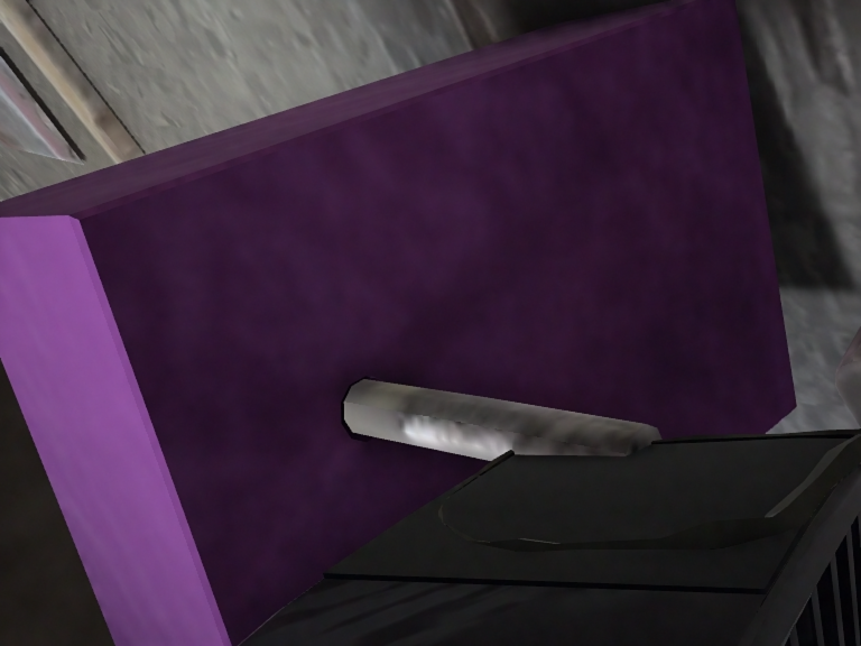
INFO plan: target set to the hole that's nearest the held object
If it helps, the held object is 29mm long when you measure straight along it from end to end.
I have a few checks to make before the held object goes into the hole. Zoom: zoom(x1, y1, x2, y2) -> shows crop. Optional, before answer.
zoom(270, 246, 670, 646)
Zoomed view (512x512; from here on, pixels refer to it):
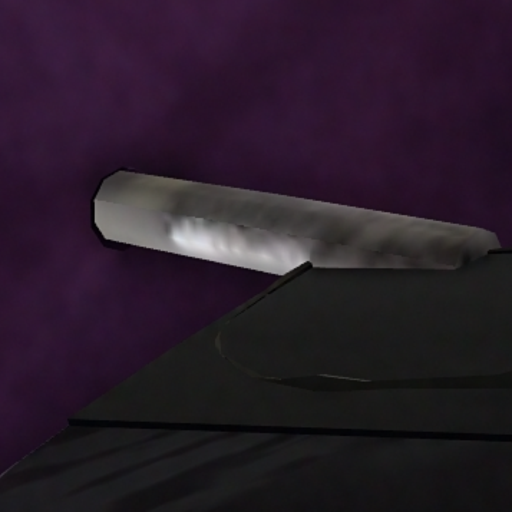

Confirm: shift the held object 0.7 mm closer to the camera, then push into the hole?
Not yet. That move goes the wrong way. Swing the held object's rear end 3° closer to the camera, pivoting on its leading end. Shift the held object 0.7 mm farther from the camera. Then guide it straight in.

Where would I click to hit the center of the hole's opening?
(123, 208)

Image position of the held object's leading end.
(120, 206)

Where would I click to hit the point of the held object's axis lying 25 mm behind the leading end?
(419, 264)

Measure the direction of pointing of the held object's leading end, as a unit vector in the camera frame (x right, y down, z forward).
[-0.70, -0.07, 0.71]

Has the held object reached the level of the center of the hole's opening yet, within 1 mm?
Yes

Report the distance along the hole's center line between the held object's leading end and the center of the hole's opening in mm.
0.4 mm

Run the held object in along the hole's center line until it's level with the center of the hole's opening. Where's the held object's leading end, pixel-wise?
(116, 205)

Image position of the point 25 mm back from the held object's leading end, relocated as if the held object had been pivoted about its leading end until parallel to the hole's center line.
(403, 264)
